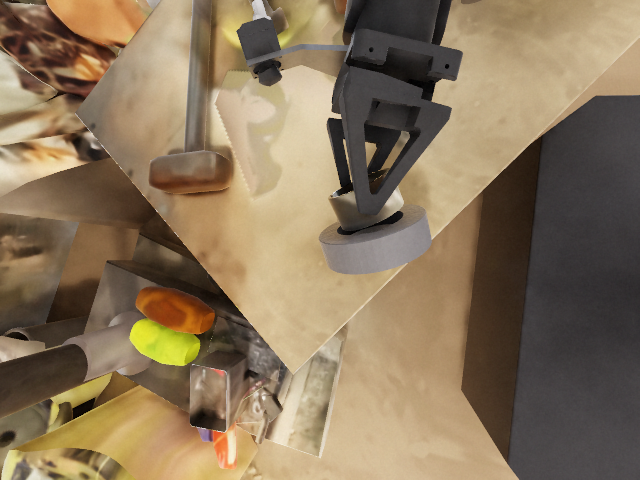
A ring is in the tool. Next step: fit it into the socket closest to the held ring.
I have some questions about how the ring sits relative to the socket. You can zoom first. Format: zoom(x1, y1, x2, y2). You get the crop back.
zoom(310, 130, 470, 290)
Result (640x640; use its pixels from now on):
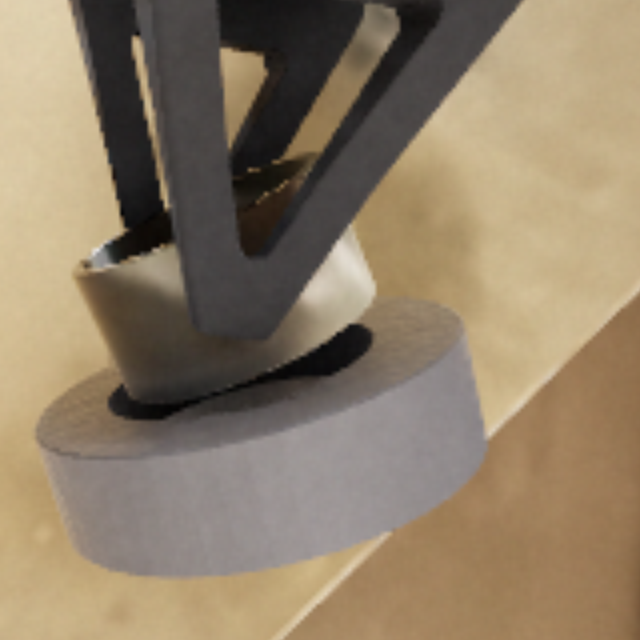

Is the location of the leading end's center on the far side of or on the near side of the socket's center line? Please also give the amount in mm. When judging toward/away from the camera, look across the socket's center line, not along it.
Can't tell exactly from this view: probably between 12.0 mm to the near side and 2.0 mm to the far side. I'd look again from closer, or from another side.

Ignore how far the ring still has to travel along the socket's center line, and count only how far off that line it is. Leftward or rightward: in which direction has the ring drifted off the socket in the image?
Rightward

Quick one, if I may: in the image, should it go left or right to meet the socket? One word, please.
left

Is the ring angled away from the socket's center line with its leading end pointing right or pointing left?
Right

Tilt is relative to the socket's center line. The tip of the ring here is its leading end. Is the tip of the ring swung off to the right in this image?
Yes.

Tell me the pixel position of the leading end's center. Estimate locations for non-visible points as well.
[247, 340]

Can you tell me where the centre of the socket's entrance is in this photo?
[236, 367]

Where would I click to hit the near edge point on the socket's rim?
[245, 407]

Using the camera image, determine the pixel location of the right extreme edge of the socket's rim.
[371, 331]

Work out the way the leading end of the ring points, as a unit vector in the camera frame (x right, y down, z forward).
[0.44, 0.86, 0.26]

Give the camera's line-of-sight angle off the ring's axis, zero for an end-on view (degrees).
74.9°

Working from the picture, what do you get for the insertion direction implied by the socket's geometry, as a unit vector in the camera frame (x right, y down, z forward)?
[0.30, 0.91, 0.28]
